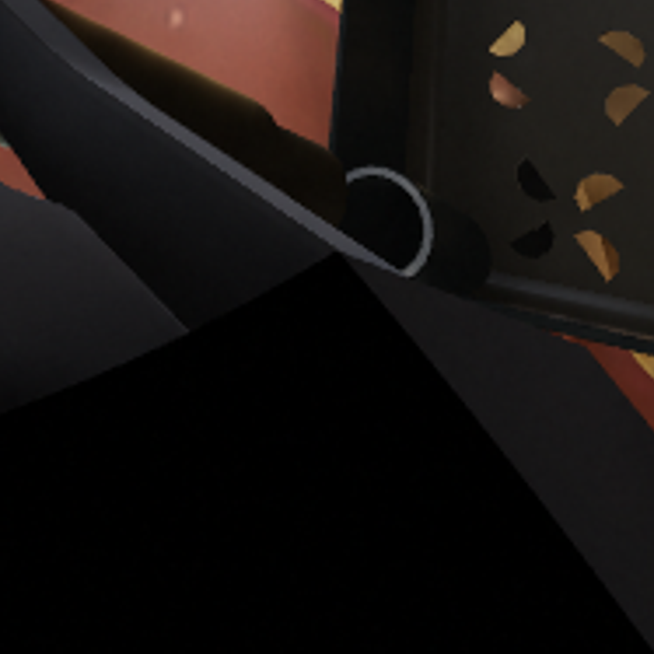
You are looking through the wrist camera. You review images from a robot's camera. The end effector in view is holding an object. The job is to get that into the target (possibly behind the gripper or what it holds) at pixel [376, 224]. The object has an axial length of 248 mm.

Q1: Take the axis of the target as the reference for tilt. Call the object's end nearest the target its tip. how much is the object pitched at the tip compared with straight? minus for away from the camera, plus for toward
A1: +11.6°

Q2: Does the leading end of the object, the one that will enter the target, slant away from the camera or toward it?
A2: toward

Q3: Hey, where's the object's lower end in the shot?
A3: (307, 193)

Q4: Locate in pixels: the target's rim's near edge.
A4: (420, 242)

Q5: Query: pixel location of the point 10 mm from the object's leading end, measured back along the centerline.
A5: (264, 174)

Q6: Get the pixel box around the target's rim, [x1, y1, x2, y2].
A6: [334, 177, 421, 273]

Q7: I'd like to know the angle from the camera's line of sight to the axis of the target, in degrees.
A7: 20.9

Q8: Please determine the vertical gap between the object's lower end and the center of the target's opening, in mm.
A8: 26

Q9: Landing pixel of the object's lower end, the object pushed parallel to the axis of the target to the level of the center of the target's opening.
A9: (376, 221)
